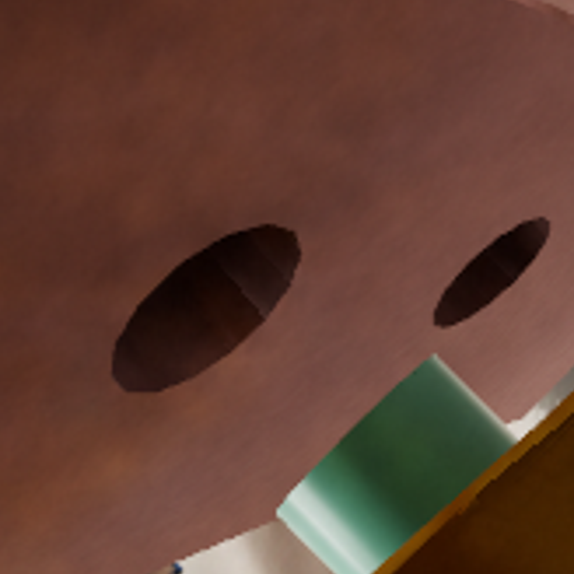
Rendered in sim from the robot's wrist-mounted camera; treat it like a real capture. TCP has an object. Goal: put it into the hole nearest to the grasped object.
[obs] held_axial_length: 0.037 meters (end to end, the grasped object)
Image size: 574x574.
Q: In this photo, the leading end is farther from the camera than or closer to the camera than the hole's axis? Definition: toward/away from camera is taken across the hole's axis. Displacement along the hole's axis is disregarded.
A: Closer

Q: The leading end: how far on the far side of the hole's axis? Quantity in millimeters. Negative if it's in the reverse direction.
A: -2.5

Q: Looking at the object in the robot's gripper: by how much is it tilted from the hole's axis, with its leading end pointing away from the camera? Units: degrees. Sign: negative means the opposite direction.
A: -11

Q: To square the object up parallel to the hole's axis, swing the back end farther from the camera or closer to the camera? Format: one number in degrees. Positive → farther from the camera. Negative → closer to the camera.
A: -11

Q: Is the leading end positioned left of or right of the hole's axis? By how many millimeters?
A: Right, 2.3 mm

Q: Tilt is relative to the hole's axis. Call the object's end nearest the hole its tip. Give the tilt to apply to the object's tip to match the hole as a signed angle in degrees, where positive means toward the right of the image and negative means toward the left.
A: +4°

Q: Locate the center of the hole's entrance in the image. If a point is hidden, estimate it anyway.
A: (208, 312)

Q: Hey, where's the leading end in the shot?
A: (352, 432)

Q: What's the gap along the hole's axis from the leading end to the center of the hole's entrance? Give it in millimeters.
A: 14.9 mm

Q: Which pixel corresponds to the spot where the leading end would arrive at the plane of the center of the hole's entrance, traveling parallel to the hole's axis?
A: (223, 280)

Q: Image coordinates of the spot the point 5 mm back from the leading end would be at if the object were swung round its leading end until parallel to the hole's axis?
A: (399, 486)

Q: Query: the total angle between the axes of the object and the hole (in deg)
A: 11°
